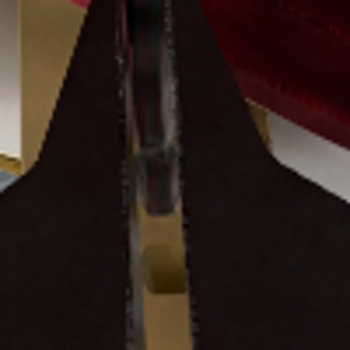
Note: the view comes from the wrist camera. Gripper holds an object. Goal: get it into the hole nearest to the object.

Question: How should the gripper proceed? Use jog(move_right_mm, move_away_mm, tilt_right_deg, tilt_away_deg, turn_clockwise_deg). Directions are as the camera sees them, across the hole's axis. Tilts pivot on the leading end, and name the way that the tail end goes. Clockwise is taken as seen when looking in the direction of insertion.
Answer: jog(0.0, 0.5, -1, -14, 0)

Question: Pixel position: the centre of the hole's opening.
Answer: (166, 268)

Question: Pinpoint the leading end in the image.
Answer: (160, 202)

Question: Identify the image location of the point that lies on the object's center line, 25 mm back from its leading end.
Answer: (150, 31)

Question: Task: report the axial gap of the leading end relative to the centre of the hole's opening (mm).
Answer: 18.0 mm

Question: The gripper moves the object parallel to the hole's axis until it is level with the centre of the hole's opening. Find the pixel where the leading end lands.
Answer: (167, 272)
